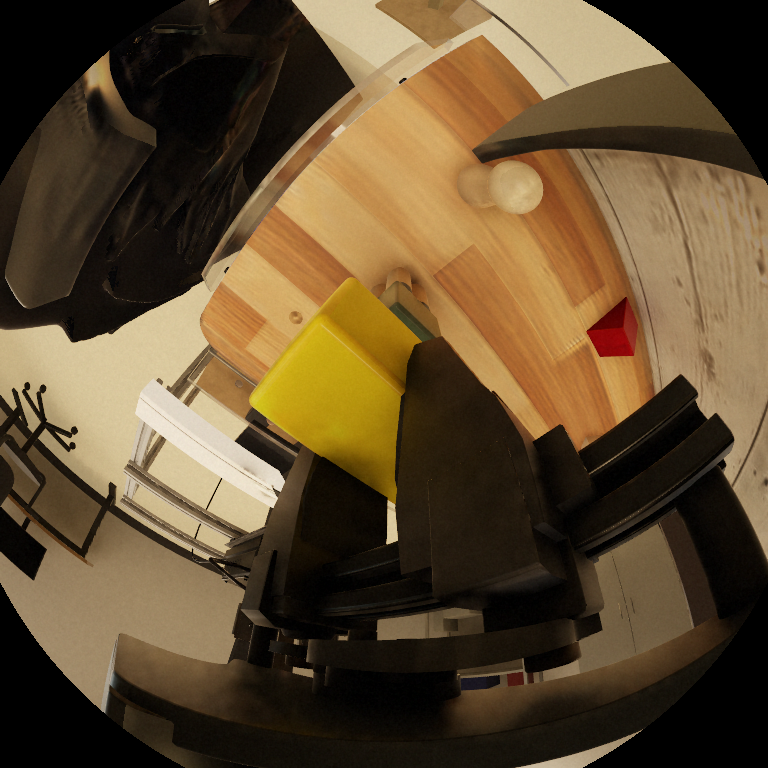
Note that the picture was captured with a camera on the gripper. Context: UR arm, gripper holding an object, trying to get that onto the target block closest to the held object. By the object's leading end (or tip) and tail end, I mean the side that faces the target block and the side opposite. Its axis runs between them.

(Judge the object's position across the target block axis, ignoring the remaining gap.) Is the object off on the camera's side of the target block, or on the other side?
the camera's side

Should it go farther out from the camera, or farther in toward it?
Farther out from the camera, 8.7 mm.

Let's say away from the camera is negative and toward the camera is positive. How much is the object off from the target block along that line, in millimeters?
+8.7 mm

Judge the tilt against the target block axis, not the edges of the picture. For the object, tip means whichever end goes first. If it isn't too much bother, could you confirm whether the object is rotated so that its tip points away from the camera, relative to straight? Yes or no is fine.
Yes

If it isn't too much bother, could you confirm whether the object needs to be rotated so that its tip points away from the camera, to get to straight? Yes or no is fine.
No

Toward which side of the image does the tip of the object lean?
Right
